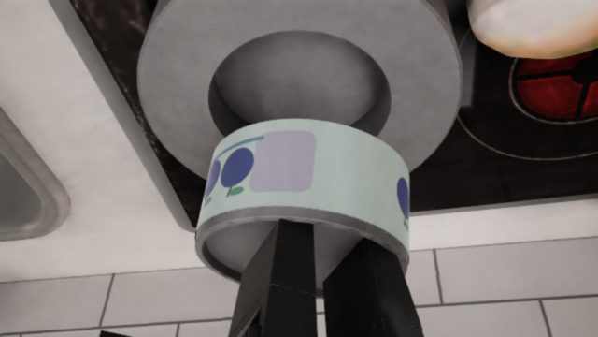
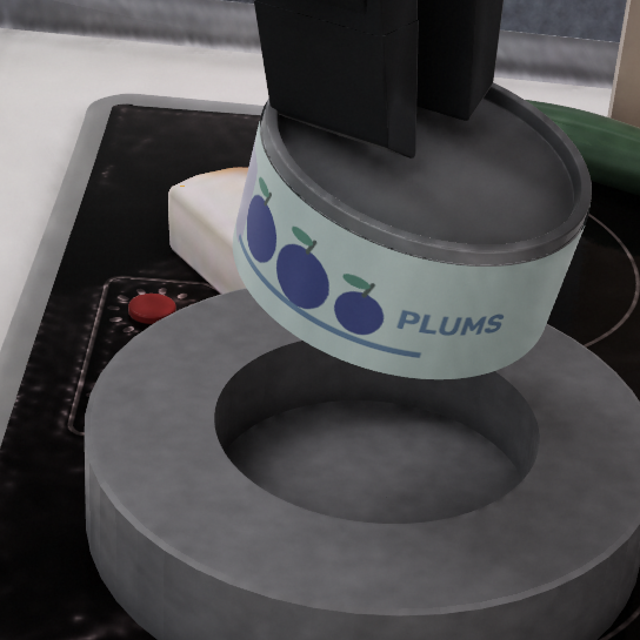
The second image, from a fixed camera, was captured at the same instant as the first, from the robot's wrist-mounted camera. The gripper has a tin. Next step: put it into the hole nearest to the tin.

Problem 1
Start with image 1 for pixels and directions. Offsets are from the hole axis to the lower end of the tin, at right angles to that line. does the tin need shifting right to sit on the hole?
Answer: no

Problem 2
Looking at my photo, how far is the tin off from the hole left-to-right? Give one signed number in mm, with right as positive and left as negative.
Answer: +3.9 mm

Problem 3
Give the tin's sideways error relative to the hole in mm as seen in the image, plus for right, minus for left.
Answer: +3.9 mm

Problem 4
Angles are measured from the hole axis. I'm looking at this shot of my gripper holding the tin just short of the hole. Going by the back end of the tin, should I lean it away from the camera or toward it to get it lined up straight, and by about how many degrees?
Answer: Toward the camera, 10°

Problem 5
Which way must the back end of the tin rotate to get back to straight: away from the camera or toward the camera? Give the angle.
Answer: Toward the camera, 10°

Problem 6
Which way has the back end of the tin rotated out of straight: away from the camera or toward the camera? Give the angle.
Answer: Away from the camera, 10°

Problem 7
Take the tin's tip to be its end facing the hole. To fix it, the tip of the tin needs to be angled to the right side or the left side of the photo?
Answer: It needs to be angled to the left side.

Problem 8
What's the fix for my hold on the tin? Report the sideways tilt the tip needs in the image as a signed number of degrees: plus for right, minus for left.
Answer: -5°
